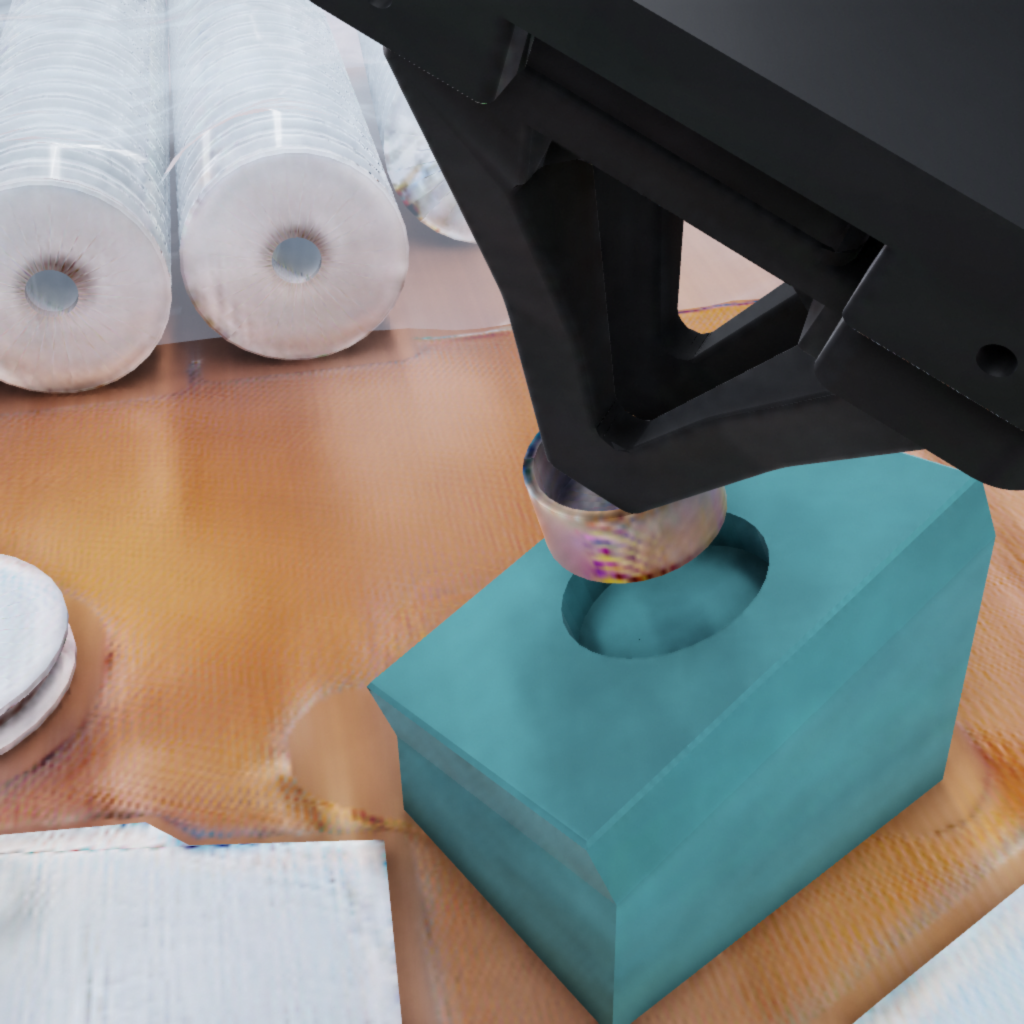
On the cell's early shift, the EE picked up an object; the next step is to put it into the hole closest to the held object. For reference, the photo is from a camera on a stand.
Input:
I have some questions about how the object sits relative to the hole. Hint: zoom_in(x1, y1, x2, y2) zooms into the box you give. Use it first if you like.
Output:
zoom_in(500, 350, 920, 770)
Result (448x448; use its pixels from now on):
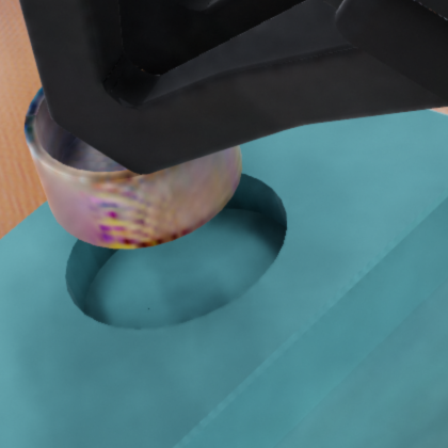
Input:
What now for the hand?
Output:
Tilt the object's tail end 5° left and 8° away from the camera, pivoting on its leading end. Then push it straight in.
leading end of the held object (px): [143, 175]
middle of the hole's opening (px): [173, 245]
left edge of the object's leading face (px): [50, 208]
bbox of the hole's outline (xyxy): [65, 170, 286, 328]
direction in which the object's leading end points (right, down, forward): [0.27, 0.71, 0.66]
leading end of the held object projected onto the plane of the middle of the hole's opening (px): [170, 238]
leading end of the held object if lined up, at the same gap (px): [146, 182]
